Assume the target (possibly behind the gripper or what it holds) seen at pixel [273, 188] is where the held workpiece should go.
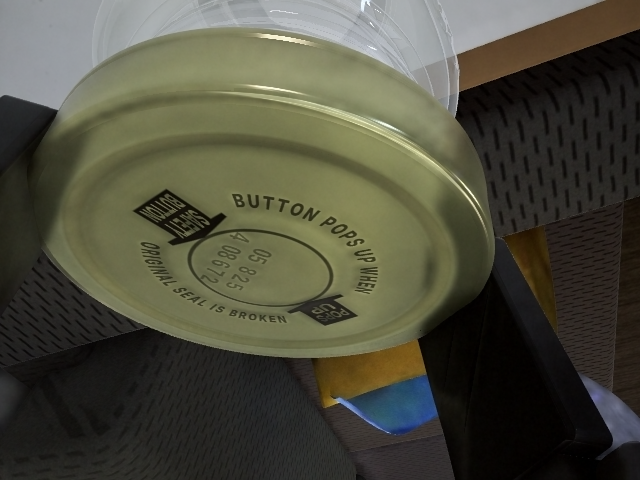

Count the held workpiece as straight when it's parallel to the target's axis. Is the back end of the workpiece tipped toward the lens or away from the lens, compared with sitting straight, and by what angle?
Away from the lens, 16°
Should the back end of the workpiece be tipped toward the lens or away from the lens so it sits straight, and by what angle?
Toward the lens, 16°
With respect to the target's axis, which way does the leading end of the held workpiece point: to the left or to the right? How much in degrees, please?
3 deg right
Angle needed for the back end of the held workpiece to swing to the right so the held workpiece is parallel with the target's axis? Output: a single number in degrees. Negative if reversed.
3
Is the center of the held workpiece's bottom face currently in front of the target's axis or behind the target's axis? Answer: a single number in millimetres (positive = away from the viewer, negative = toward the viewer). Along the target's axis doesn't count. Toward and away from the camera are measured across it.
-0.4
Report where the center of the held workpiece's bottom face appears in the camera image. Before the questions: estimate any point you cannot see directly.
(272, 218)
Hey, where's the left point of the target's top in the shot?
(100, 169)
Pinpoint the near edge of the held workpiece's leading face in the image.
(286, 28)
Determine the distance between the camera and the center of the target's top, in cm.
8.5 cm
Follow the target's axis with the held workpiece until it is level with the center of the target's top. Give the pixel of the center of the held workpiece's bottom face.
(275, 186)
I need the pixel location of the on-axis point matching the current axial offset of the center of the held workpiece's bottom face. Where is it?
(269, 220)
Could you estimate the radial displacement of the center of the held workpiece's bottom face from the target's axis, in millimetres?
0.5
